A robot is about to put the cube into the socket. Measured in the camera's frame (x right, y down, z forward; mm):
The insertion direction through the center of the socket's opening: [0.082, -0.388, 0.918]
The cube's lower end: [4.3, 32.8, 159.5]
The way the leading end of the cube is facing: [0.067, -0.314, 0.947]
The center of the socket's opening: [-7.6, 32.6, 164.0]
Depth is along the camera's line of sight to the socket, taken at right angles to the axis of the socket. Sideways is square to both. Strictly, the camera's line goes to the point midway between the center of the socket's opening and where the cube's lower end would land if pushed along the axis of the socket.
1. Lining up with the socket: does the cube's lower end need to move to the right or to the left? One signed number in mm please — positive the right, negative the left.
-11.8
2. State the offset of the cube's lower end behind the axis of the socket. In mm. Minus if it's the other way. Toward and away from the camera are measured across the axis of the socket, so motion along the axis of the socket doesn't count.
-3.2
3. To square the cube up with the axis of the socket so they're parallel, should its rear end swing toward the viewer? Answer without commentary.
No
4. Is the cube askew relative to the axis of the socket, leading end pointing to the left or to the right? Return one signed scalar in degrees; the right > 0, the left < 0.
0
